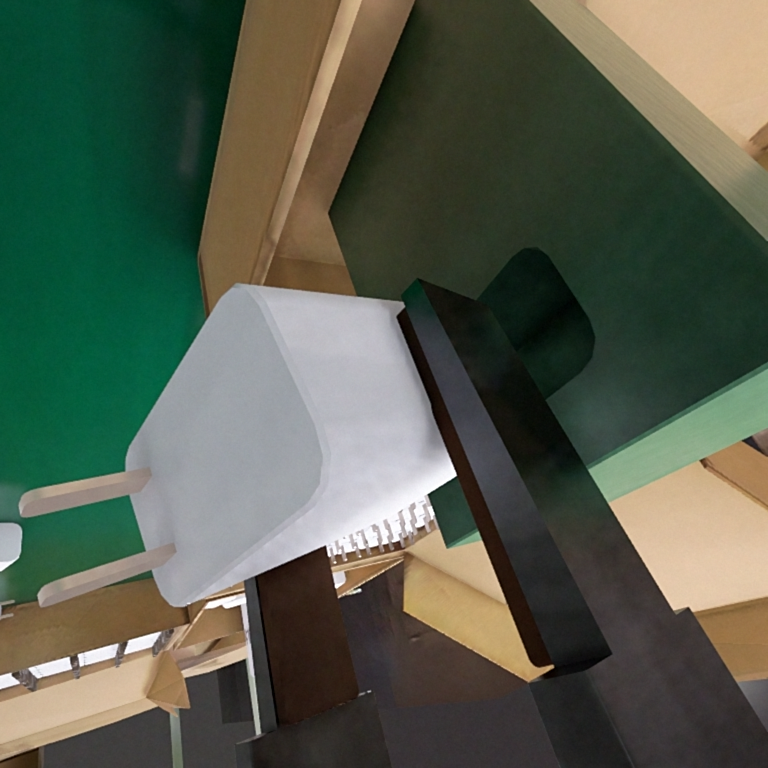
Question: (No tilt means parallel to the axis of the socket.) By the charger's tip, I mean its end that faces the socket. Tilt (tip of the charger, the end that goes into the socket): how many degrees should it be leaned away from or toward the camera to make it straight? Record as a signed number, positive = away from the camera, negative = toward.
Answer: -18°
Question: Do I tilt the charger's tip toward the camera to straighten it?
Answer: Yes.
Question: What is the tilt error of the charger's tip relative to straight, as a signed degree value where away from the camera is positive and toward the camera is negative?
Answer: +18°
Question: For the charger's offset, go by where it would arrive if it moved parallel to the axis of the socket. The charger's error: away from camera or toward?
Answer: Away from the camera.
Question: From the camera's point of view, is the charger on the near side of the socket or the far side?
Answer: The far side.
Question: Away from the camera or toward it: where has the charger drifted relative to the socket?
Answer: Away from it
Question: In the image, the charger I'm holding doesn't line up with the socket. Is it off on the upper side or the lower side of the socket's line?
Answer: lower
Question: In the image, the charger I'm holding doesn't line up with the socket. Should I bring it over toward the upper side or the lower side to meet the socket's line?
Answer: upper
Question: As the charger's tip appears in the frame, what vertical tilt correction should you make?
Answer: Tip tilted down
